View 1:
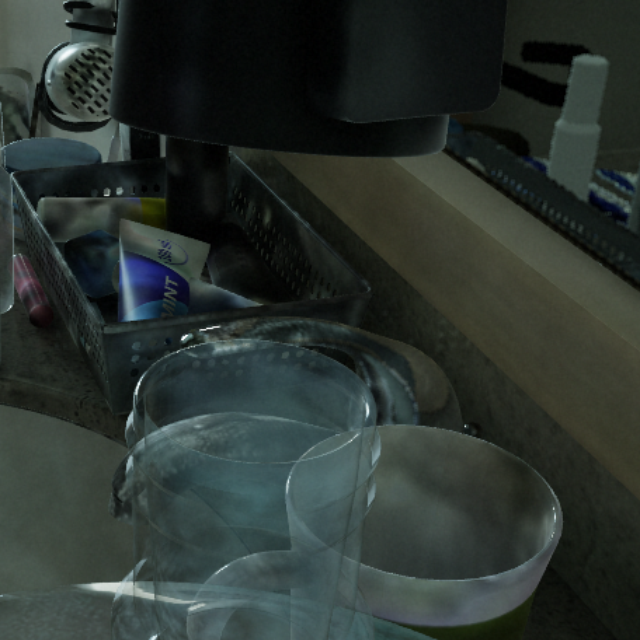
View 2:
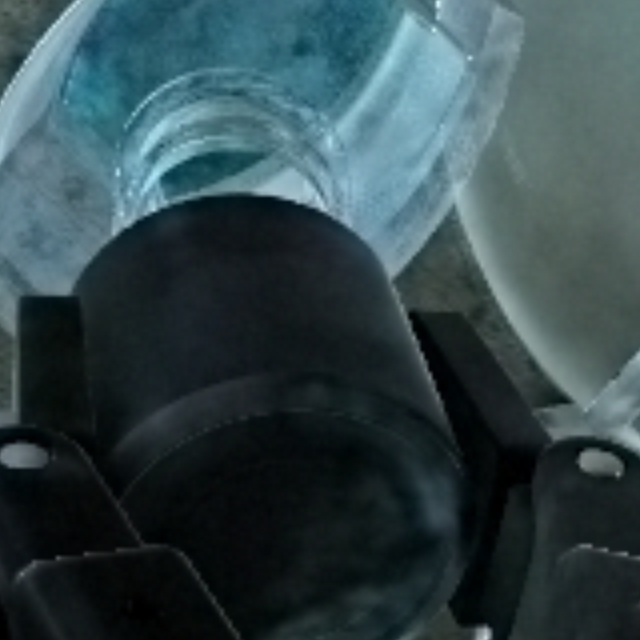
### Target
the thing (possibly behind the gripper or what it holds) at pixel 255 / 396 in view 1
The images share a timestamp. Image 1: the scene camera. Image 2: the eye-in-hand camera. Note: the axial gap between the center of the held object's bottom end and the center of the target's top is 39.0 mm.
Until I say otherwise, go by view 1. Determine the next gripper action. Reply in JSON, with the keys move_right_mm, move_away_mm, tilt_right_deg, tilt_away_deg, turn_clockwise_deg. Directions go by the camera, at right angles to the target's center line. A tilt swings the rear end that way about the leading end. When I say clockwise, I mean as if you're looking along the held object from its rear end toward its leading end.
{"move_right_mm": -0.1, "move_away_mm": -0.2, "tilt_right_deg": -3, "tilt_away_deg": -12, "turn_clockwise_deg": 0}
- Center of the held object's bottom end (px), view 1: (272, 131)
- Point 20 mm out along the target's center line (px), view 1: (263, 268)
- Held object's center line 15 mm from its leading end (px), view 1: (286, 9)
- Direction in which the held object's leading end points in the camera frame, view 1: [-0.09, 0.95, 0.28]
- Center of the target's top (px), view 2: (231, 253)
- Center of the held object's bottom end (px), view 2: (231, 344)
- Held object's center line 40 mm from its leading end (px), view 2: (279, 544)
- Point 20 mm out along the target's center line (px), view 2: (231, 295)
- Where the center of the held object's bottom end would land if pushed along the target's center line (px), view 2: (232, 254)
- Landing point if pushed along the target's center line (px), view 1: (256, 395)
